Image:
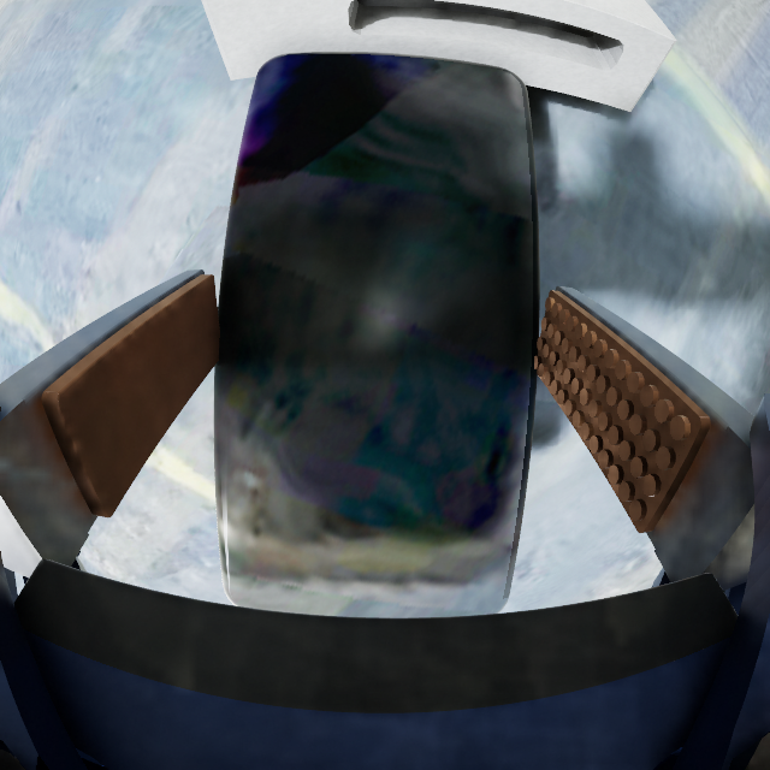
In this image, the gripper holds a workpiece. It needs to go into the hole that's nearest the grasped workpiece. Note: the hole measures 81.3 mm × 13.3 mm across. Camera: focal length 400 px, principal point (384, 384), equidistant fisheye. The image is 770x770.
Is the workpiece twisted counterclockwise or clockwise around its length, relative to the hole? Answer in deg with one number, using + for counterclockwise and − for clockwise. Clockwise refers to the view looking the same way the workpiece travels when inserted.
-2
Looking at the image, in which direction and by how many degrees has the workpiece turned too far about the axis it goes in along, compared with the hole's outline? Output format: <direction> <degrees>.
clockwise 2
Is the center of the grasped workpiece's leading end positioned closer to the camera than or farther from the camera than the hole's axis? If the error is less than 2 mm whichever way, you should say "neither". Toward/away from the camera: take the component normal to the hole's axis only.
farther
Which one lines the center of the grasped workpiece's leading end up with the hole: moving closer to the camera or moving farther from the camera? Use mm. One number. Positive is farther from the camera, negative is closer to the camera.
-7
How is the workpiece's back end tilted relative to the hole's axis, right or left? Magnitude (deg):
3° left
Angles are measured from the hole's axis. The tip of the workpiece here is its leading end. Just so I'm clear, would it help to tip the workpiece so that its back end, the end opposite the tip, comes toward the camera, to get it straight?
Yes
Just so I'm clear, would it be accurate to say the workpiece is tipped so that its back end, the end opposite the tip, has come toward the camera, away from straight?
No
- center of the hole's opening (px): (493, 26)
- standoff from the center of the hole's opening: 5 mm
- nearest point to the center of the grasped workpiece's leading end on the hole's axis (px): (496, 35)
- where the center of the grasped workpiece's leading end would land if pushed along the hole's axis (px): (394, 51)
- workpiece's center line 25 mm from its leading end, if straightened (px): (391, 110)
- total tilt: 13°
